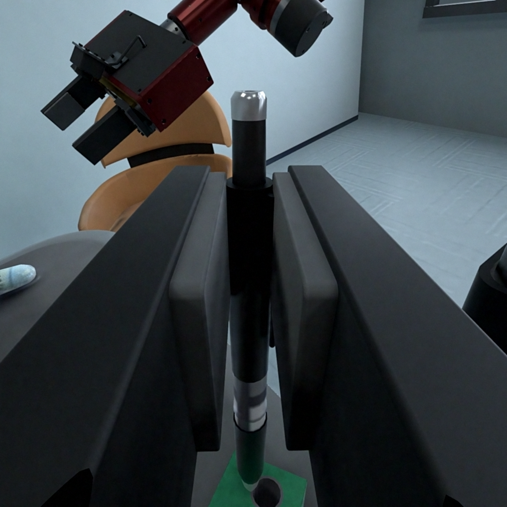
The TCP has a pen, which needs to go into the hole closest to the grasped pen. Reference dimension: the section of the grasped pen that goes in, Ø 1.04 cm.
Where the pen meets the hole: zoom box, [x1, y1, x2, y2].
[200, 397, 310, 507]
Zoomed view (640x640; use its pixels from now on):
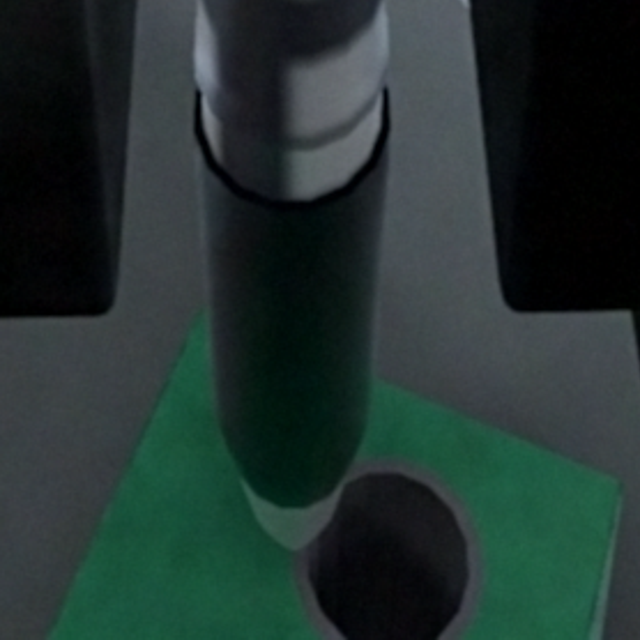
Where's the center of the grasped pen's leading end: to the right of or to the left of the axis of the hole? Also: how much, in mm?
7 mm left
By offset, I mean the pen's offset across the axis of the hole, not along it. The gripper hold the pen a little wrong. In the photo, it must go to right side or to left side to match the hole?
Right side
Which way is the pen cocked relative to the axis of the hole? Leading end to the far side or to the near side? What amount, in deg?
8 deg to the far side
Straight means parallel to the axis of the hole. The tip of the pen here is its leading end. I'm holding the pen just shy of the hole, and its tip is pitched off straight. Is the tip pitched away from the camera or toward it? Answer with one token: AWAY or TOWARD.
AWAY
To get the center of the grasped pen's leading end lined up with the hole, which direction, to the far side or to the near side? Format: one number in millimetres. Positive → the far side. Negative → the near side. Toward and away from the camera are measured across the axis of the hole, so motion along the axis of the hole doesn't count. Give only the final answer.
+1
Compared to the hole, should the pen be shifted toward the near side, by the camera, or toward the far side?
Toward the far side, 1 mm.
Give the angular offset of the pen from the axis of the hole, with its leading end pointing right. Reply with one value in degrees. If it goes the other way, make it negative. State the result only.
0
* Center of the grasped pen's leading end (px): (294, 529)
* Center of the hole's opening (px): (388, 559)
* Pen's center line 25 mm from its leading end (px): (293, 353)
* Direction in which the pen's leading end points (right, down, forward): [0.00, 0.85, 0.53]
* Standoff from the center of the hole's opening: 4 mm
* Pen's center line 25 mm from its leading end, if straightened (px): (299, 296)
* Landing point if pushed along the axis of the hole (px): (293, 565)
